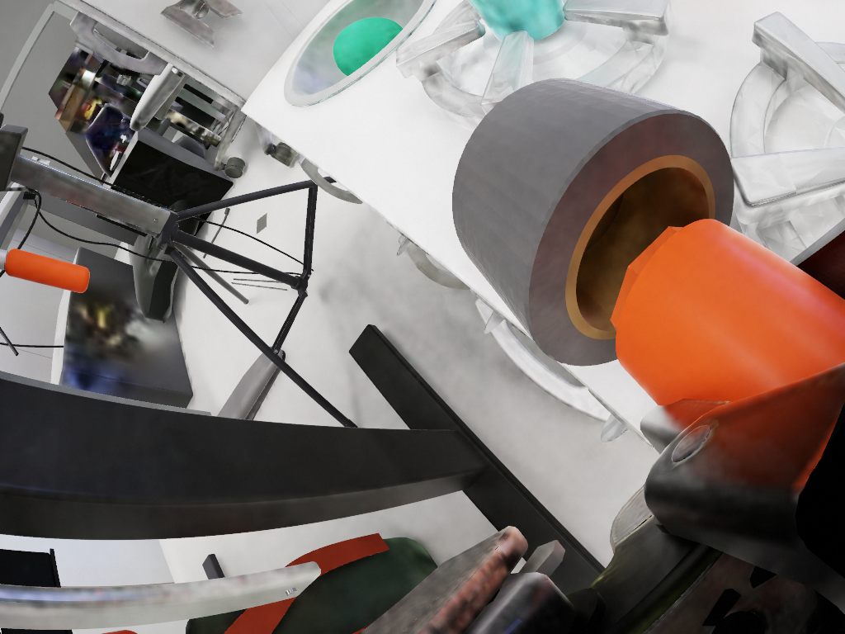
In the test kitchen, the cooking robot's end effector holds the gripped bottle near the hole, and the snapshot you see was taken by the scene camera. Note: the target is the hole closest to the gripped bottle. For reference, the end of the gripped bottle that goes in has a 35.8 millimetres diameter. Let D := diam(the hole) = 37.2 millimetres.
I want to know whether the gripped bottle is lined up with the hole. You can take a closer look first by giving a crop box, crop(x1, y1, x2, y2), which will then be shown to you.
crop(425, 110, 845, 530)
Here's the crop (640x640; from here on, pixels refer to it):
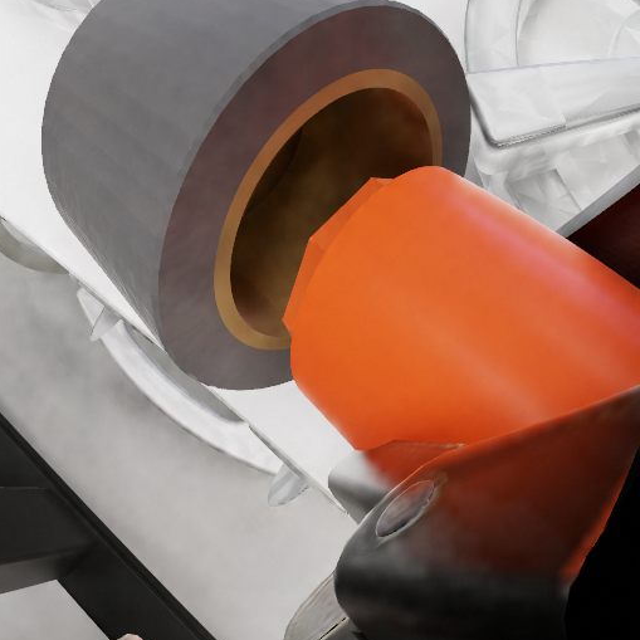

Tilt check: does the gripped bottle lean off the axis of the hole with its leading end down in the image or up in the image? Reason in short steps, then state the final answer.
Leading end at (366, 274)
20 mm back along its center line: (471, 361)
If it were straight, that would be at (469, 369)
The difference has a component of 7.3 px up in the image
At about 8.32 px/mm, that's 7.3 / 8.32 = 0.9 mm
Its tail end leans asin(0.9 / 20) = 3° that way, so its leading end points down in the image
Answer: Down

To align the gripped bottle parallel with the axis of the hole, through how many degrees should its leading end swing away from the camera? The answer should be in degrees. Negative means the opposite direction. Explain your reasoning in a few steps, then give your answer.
Leading end at (366, 274)
20 mm back along its center line: (471, 361)
If it were straight, that would be at (469, 369)
The difference has a component of 2.7 px toward the camera
At about 2.28 px/mm, that's 2.7 / 2.28 = 1.2 mm
Its tail end leans asin(1.2 / 20) = 3° that way, so its leading end points away from the camera
Answer: -3

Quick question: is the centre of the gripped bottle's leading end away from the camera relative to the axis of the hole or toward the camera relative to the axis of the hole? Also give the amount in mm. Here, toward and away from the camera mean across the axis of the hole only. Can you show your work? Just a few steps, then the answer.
Leading end at (366, 274), hole at (343, 222)
Gap along the axis ≈ 3.5 mm
Pushed straight in, it lands at (349, 260)
Its miss has a component of 26.8 px away from the camera
Scale that way ≈ 3.92 px/mm
Offset = 26.8 / 3.92 = 6.8 mm
Answer: 6.8 mm away

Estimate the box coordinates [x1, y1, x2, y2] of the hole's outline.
[230, 87, 432, 337]

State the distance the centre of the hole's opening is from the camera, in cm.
8.3 cm

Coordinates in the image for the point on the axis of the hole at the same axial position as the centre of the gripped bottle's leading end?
(361, 236)
